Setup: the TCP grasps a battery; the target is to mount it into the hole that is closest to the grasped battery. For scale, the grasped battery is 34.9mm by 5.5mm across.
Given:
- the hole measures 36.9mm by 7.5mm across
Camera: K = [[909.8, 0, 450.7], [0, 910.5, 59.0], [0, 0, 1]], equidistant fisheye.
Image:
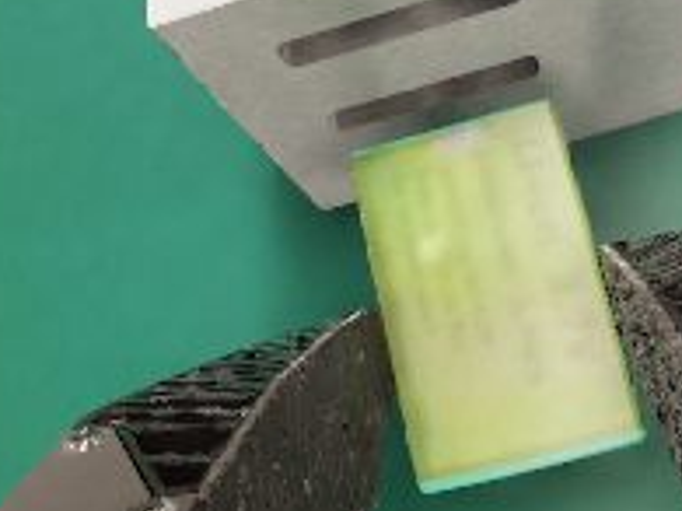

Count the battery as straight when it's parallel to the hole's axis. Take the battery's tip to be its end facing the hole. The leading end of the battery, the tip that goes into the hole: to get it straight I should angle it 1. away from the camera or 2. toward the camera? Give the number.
1

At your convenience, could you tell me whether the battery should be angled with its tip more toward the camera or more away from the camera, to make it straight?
Away

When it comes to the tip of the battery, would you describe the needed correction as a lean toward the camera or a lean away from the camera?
Away

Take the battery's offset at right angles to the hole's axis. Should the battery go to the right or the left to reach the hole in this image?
The left
